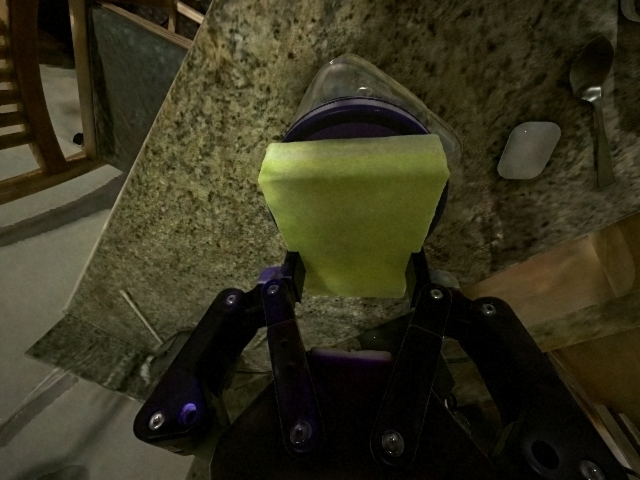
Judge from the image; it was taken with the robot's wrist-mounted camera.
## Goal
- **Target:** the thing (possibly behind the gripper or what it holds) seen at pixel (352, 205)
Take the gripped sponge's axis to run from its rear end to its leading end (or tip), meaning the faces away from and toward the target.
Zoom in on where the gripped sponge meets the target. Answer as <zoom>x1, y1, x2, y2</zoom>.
<zoom>130, 0, 500, 370</zoom>
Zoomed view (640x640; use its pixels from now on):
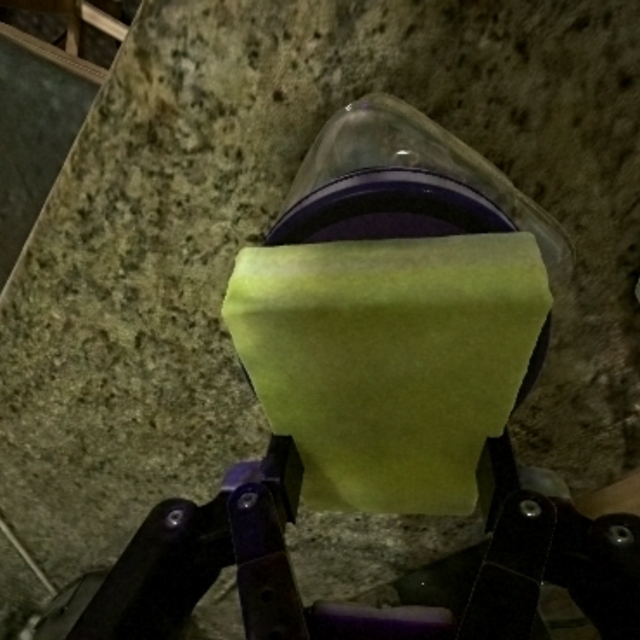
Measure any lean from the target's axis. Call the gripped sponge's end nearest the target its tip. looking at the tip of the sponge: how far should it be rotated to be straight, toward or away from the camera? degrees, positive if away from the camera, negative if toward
+19.6°
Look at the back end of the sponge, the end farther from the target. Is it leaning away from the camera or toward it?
Away
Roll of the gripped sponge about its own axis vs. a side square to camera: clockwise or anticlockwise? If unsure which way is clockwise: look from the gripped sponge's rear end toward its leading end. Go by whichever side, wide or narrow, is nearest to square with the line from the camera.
anticlockwise
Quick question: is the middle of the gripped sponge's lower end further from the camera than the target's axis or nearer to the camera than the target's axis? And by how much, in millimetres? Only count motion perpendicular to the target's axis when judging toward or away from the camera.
further, 1 mm
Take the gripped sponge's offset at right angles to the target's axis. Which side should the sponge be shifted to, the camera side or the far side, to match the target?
The camera side, 1 mm.
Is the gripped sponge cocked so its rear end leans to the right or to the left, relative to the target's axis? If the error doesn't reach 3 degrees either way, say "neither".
neither
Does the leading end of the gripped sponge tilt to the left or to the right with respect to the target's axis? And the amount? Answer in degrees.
left, 1.1 degrees
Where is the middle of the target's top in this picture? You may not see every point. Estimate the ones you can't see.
[384, 355]
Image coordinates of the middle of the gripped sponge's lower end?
[385, 389]
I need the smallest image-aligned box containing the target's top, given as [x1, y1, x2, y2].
[236, 186, 550, 467]
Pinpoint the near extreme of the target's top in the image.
[392, 185]
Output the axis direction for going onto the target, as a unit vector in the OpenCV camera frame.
[0.12, -0.60, 0.79]
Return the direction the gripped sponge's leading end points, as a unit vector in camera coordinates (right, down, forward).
[0.08, -0.83, 0.55]
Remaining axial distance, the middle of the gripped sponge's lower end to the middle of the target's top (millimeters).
20 mm
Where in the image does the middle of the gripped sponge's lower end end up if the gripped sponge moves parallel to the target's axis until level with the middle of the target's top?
[386, 359]
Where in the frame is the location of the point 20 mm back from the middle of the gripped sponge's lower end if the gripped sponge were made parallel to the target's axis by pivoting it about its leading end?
[383, 426]
